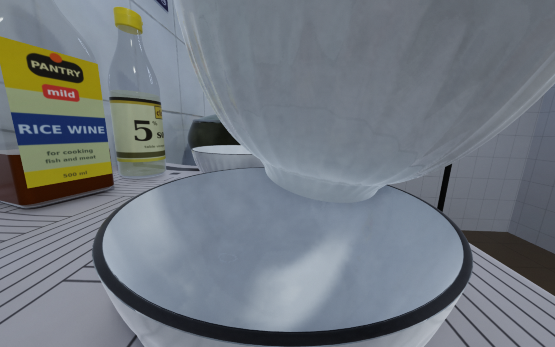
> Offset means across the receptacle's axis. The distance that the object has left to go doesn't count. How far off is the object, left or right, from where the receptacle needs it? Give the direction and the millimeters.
15 mm right

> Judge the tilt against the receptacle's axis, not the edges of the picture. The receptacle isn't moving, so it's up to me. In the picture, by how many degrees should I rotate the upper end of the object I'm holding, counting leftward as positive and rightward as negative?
6°

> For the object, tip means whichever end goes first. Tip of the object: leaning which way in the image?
Left

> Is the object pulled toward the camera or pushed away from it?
pushed

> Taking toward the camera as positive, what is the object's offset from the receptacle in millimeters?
-16 mm

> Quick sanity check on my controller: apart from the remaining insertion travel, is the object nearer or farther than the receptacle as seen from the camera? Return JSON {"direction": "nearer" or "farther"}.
{"direction": "farther"}

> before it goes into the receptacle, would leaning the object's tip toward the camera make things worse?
no

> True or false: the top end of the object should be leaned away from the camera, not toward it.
True

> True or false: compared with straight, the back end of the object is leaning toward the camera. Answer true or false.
true
